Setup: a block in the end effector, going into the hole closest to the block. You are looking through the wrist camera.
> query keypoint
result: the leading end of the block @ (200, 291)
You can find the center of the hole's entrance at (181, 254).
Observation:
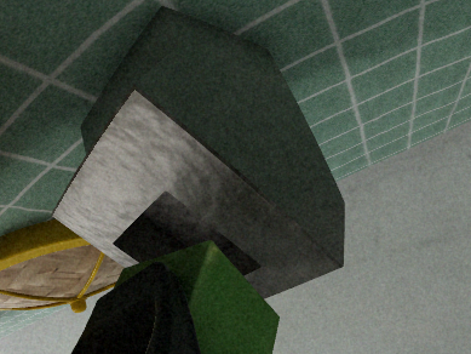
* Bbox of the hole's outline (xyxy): [110, 190, 263, 299]
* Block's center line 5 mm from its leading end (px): (195, 305)
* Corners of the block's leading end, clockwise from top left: (122, 265), (212, 236), (281, 316), (192, 328)
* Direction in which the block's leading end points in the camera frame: [0.25, -0.71, 0.65]
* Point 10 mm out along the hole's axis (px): (171, 278)
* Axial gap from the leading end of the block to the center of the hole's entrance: 14.5 mm
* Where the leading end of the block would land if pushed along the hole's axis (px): (213, 253)
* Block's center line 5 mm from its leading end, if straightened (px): (195, 306)
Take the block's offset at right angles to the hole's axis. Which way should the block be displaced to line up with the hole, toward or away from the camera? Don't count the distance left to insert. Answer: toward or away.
away
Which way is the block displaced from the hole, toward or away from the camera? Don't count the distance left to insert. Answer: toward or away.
toward
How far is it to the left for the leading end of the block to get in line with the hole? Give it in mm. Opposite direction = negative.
9.4
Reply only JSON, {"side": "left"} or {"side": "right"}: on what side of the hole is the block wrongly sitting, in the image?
{"side": "right"}
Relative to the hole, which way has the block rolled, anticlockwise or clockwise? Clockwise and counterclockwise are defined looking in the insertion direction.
Clockwise
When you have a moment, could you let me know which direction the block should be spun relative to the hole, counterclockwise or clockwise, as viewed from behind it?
Counterclockwise
